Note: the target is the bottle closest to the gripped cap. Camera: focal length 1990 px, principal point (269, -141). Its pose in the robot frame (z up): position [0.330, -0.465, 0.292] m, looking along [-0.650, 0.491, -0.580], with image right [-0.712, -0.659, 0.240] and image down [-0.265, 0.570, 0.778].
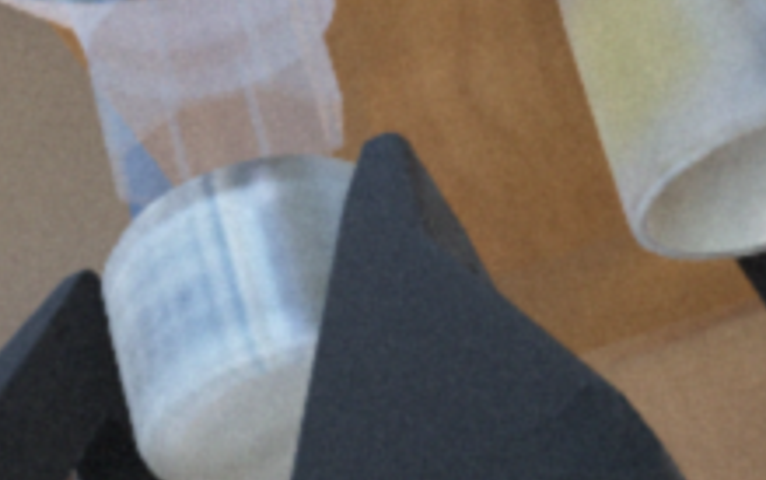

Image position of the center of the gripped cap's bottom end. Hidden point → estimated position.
(254, 238)
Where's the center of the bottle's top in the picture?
(228, 150)
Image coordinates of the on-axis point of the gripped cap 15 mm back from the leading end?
(291, 380)
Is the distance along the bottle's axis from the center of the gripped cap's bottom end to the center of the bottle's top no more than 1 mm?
no
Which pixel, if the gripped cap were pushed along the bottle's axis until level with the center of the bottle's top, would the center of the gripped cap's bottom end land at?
(232, 157)
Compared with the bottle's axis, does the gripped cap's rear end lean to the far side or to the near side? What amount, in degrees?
near side, 7°
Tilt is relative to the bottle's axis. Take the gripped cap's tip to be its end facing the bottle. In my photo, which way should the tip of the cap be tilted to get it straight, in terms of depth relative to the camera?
Toward the camera
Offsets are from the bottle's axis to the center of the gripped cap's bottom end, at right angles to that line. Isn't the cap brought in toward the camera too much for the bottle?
No
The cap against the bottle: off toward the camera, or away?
away
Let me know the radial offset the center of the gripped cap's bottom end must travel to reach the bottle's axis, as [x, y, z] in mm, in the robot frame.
[1.3, -0.9, 0.0]
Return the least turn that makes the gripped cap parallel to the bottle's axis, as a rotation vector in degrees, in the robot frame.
[-4, -5, 0]
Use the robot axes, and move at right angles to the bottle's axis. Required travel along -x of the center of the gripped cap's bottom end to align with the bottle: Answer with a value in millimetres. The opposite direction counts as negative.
-1.3
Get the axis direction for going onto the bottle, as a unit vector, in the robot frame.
[0.00, 0.00, -1.00]
